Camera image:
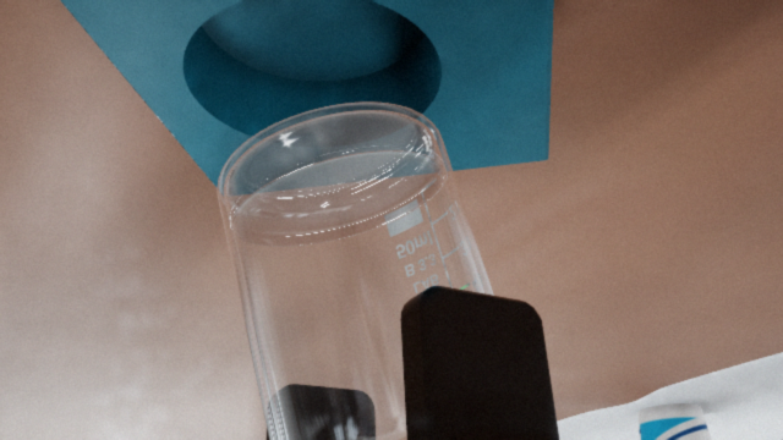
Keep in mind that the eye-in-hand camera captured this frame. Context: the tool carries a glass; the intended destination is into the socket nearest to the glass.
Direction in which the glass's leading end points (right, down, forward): [-0.27, -0.91, 0.32]
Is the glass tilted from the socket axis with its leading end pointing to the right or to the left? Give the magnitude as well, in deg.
14° left
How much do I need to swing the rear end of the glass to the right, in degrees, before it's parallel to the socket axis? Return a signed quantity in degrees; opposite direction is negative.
-14
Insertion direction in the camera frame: [-0.03, -0.90, 0.43]
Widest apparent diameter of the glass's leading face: 213 px
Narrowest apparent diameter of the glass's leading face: 90 px
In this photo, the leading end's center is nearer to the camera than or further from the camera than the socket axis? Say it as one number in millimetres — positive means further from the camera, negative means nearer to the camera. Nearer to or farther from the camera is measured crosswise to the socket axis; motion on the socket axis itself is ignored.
15.3
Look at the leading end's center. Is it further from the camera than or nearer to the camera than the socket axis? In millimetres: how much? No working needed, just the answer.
15.3 mm further
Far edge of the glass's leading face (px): [323, 192]
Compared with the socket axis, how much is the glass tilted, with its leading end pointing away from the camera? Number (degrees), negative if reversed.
-5
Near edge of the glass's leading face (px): [330, 98]
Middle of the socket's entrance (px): [314, 81]
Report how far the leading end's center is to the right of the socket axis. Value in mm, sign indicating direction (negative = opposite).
2.4
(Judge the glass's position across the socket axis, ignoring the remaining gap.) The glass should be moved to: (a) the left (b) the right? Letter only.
a
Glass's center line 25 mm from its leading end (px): [359, 273]
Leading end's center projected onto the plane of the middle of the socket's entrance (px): [326, 128]
